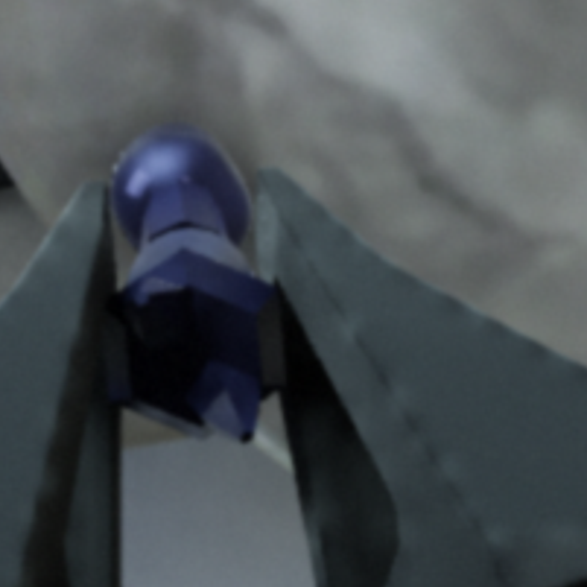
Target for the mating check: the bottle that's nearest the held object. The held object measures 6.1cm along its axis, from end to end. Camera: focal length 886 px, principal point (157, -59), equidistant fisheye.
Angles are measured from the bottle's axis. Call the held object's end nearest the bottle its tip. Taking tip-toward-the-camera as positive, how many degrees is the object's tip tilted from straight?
-10 degrees
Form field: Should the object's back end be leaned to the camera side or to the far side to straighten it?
The back end should be leaned 10° to the far side.
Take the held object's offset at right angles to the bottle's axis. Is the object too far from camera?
Yes
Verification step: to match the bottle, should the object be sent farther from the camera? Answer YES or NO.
NO
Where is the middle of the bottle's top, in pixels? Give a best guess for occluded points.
(186, 266)
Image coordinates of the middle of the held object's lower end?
(190, 288)
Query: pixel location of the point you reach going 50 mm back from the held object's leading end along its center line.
(193, 347)
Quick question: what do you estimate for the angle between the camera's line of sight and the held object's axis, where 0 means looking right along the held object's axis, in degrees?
8 degrees
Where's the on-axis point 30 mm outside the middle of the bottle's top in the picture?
(189, 326)
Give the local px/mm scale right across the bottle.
6.0
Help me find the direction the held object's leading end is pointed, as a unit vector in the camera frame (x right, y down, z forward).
[0.03, 0.25, 0.97]
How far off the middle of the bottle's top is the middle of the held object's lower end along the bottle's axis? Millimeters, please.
2 mm
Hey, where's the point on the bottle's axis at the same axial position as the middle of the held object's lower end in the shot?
(186, 269)
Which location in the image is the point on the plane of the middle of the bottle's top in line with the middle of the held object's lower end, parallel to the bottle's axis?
(190, 284)
